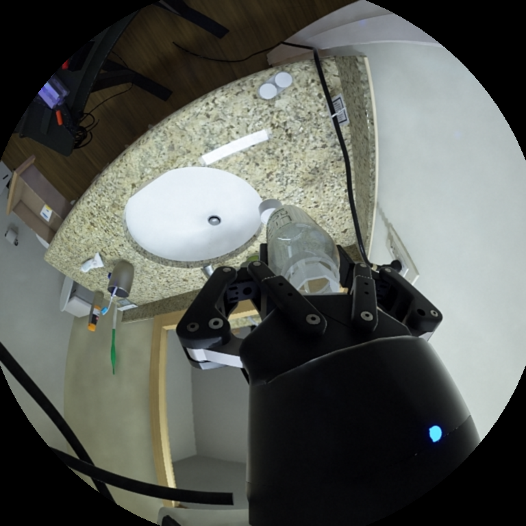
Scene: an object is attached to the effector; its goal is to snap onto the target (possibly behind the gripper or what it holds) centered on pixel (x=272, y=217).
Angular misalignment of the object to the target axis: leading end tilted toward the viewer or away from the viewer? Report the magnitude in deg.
away, 29 degrees

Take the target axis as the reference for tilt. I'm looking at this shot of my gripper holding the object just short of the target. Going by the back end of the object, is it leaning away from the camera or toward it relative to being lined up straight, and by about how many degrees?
Toward the camera, 29°

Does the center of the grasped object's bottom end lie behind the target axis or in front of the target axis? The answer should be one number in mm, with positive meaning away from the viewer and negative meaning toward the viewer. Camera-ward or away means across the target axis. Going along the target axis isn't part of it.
0
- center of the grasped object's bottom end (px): [287, 224]
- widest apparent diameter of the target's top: 24 px
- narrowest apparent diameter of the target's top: 17 px
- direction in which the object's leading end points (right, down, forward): [0.01, -0.45, 0.89]
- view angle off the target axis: 42 degrees
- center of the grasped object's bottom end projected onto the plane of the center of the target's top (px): [285, 214]
